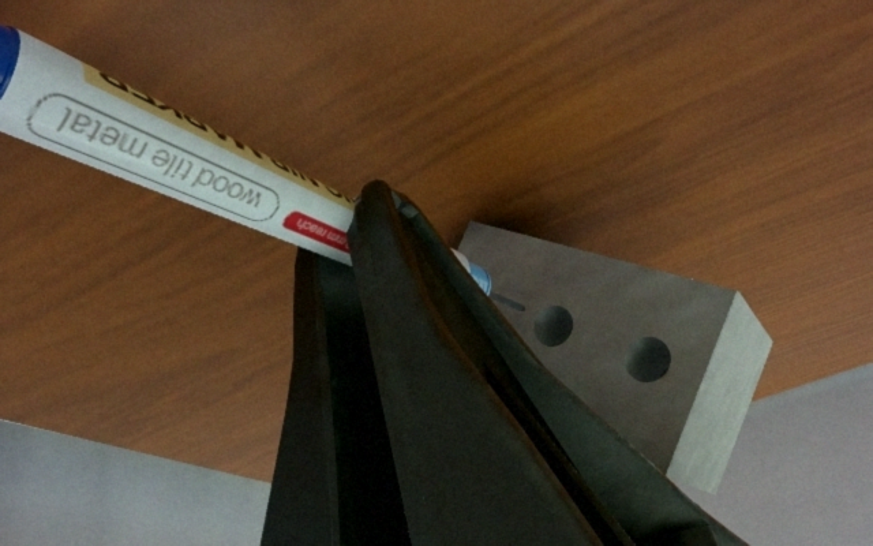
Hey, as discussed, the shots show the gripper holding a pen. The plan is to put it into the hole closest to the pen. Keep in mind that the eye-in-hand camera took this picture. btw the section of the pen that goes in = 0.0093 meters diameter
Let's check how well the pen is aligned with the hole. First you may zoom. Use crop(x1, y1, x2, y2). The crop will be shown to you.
crop(460, 240, 600, 380)
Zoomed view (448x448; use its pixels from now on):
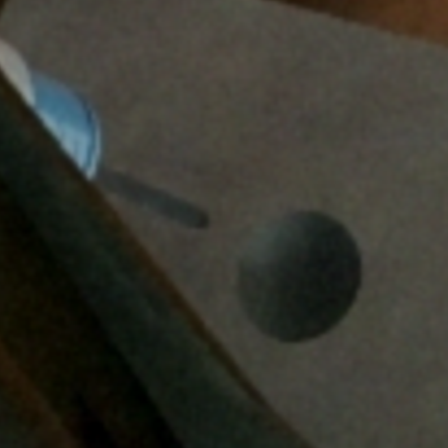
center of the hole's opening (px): (298, 276)
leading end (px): (205, 222)
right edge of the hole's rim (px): (361, 264)
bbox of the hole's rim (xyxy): [237, 210, 361, 342]
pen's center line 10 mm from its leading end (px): (140, 193)
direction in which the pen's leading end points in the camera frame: [0.57, 0.25, 0.78]
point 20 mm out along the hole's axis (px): (188, 204)
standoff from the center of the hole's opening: 16.0 mm
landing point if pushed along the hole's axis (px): (291, 278)
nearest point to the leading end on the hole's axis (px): (211, 219)

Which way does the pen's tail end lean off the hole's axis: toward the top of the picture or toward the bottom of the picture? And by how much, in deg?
down, 4.3°

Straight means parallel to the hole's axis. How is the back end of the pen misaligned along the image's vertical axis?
Tilted down
